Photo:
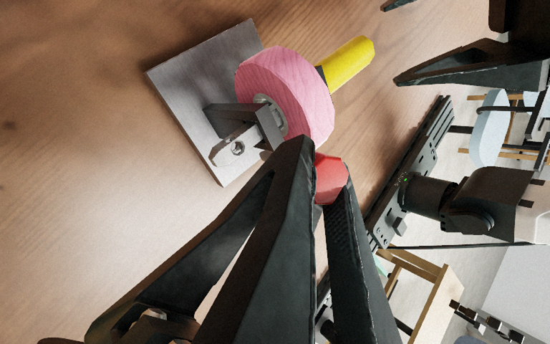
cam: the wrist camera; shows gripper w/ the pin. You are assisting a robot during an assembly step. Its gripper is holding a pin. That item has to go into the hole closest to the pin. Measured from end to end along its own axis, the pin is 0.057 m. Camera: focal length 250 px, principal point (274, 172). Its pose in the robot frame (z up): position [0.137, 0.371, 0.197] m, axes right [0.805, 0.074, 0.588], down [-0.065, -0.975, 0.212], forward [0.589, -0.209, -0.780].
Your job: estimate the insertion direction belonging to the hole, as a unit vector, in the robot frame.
[0.00, 0.00, -1.00]
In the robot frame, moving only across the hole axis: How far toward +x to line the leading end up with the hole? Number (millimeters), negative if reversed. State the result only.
0.3
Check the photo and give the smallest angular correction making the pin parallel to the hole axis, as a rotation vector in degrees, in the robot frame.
[1, 12, 0]
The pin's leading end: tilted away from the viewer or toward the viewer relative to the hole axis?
Away
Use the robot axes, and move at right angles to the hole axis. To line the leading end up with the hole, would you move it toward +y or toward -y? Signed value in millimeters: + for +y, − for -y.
-0.4
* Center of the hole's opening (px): (238, 147)
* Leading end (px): (261, 154)
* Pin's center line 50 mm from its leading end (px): (316, 176)
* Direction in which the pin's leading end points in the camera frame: [-0.41, -0.21, 0.89]
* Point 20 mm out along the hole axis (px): (256, 153)
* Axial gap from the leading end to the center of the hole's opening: 25.4 mm
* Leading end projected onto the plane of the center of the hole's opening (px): (237, 147)
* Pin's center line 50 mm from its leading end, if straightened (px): (340, 176)
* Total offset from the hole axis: 0.5 mm
